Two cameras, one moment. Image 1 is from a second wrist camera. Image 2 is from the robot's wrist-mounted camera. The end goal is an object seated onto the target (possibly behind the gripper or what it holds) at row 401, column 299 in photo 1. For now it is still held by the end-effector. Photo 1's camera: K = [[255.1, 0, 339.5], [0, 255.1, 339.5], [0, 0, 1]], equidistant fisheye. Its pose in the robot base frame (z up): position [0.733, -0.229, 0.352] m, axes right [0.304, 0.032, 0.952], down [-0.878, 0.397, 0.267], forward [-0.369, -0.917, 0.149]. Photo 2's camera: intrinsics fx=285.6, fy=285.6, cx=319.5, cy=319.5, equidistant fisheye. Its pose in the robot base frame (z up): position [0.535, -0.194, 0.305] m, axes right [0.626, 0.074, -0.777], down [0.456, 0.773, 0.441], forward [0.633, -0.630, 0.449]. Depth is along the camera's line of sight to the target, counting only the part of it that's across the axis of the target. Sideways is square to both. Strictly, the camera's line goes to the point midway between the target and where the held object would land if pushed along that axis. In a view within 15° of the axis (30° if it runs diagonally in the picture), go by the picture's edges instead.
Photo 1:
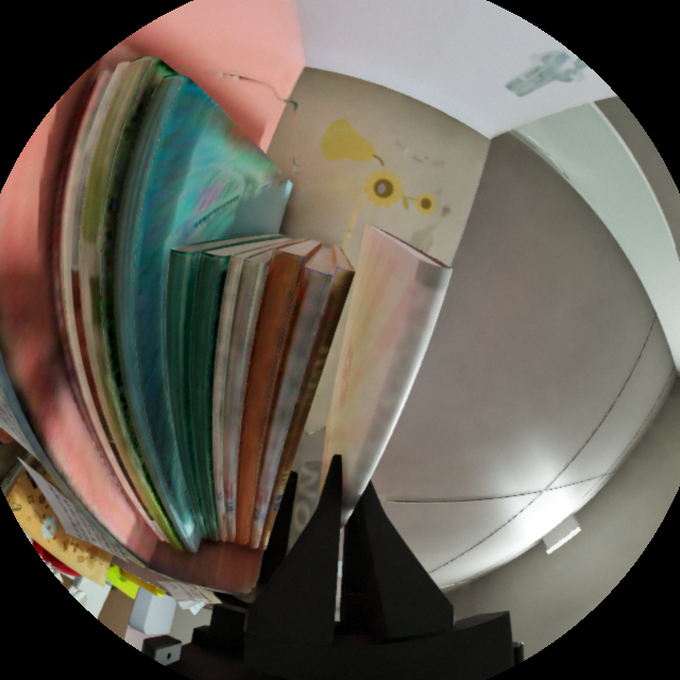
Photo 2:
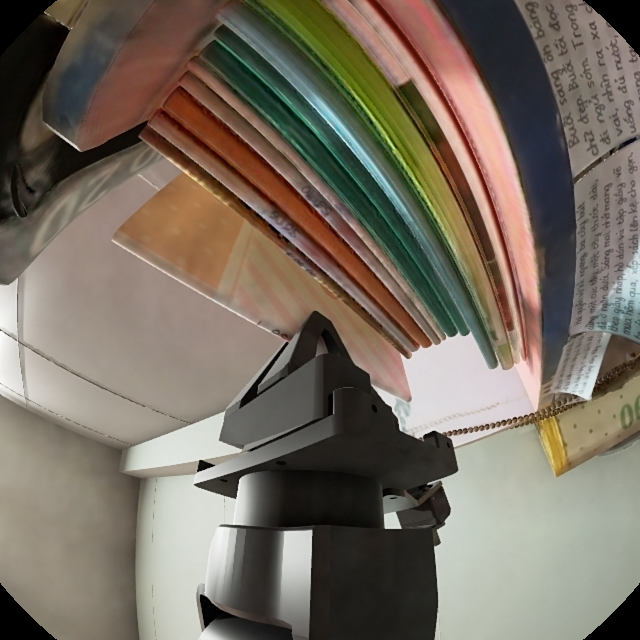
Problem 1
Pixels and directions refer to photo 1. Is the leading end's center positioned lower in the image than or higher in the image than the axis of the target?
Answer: higher

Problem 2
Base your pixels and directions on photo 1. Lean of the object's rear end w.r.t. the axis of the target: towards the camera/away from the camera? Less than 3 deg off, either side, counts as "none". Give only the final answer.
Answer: towards

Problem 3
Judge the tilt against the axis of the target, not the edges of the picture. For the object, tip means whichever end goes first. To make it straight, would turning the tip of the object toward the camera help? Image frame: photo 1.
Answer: Yes

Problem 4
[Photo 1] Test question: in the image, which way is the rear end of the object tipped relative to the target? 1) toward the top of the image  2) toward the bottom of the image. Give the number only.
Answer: 1

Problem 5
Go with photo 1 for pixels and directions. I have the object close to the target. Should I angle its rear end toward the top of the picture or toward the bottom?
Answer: Bottom

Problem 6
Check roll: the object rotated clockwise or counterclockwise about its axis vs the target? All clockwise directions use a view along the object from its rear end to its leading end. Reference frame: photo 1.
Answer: counterclockwise

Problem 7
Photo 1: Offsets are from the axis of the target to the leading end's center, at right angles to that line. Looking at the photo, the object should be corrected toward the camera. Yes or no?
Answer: No
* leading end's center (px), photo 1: (338, 406)
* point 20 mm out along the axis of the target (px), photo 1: (325, 407)
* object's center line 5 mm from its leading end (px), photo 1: (346, 407)
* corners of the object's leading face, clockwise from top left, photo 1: (365, 223), (423, 262), (312, 565), (326, 425)
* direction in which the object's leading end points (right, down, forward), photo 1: [-0.99, -0.16, -0.05]
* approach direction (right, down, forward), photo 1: [-0.95, -0.27, -0.15]
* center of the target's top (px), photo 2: (310, 210)
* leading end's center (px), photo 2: (303, 259)
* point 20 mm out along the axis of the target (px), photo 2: (289, 226)
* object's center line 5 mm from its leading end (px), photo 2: (299, 263)
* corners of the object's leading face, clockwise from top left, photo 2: (114, 232), (212, 150), (376, 274), (412, 400)
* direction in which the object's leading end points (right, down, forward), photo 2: [0.67, -0.54, -0.50]
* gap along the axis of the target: 24 mm
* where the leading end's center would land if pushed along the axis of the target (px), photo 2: (329, 241)
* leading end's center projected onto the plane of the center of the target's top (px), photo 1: (302, 397)
